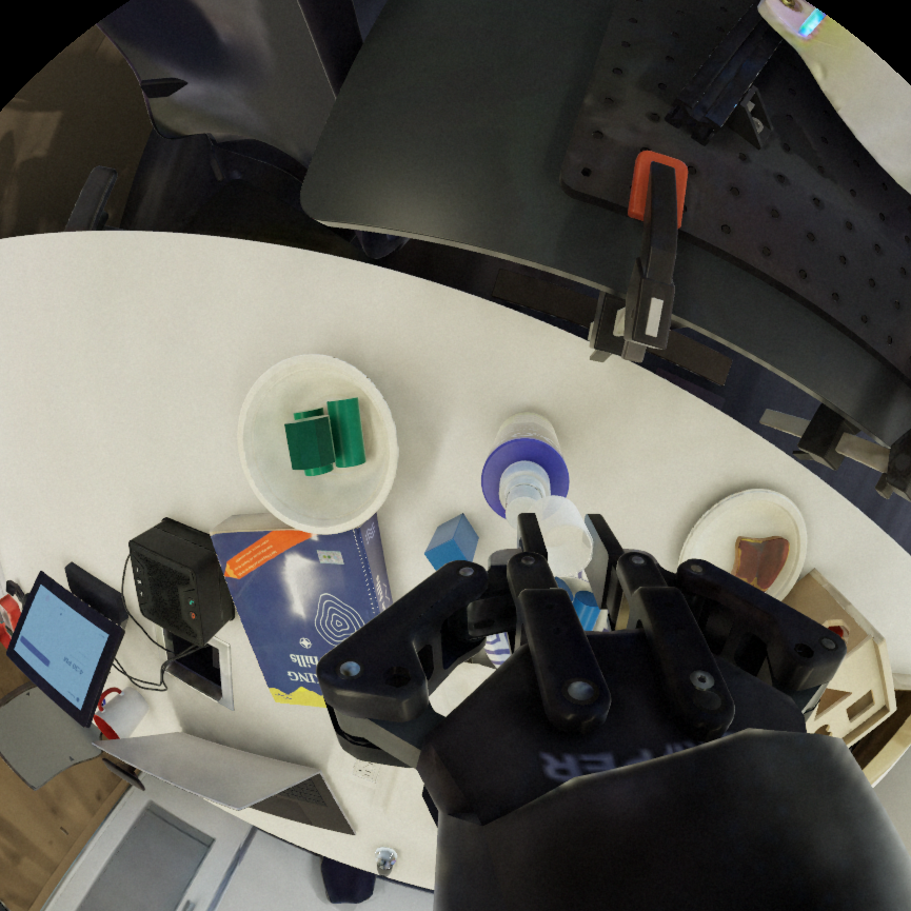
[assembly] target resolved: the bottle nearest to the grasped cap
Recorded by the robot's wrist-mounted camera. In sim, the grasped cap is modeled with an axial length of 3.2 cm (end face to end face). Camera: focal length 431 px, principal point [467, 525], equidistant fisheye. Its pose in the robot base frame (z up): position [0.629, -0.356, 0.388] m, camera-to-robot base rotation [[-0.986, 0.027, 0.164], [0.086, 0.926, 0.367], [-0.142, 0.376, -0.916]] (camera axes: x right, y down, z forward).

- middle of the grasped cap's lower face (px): [552, 522]

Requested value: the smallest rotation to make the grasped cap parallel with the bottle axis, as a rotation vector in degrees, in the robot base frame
[-2, 7, 0]

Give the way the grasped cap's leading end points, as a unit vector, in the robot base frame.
[0.12, 0.03, -0.99]

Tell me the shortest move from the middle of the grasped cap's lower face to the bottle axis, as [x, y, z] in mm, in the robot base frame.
[12.7, -0.2, 0.0]
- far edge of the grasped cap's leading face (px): [553, 548]
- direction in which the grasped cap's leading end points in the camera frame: [0.03, -0.34, 0.94]
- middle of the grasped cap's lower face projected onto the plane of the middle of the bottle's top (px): [551, 514]

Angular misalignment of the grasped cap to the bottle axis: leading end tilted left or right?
left

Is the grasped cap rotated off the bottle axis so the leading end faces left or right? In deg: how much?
left, 6.8°
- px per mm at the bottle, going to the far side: 2.0
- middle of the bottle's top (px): [524, 514]
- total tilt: 7.1°
